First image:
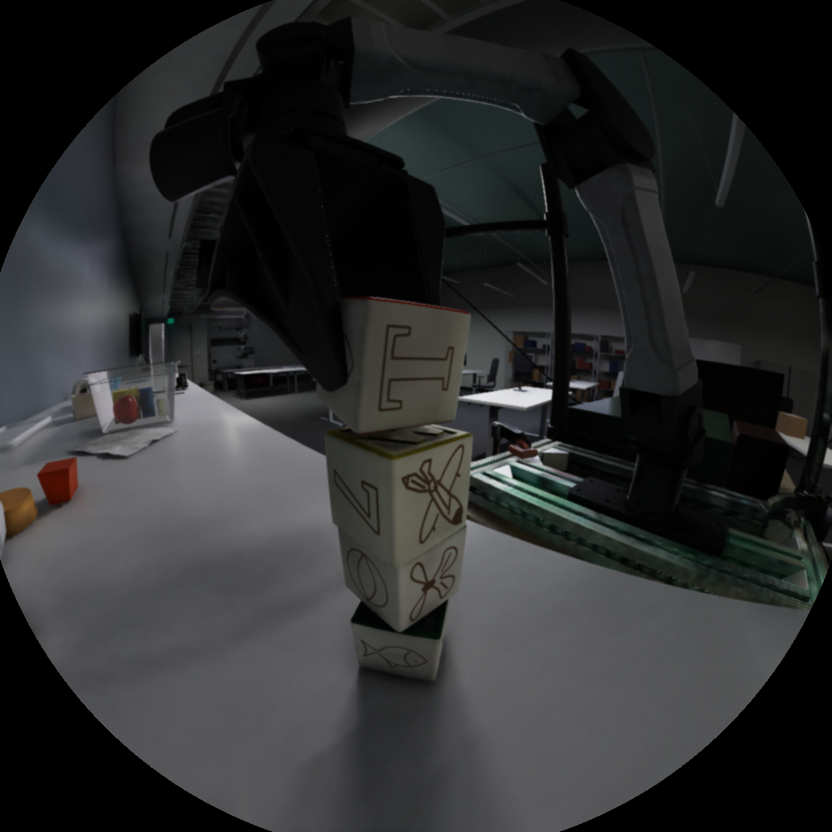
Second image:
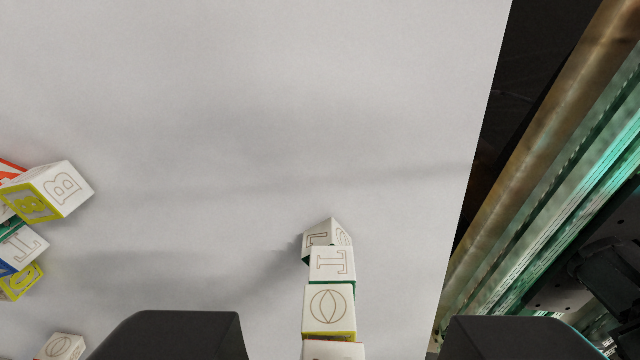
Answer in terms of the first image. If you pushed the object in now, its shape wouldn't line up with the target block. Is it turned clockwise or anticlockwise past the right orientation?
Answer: It's turned clockwise past it.

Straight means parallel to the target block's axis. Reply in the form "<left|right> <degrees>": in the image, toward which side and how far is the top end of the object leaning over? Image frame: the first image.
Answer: right 5

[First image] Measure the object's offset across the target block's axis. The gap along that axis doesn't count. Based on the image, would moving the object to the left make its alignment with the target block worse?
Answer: Yes

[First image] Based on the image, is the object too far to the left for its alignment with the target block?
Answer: Yes

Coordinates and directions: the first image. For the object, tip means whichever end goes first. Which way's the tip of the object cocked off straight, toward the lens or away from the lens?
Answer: Away

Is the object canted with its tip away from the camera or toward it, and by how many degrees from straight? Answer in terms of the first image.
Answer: Tip away from the camera, 8°

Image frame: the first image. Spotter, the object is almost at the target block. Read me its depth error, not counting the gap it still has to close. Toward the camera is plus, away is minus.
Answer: -6 mm
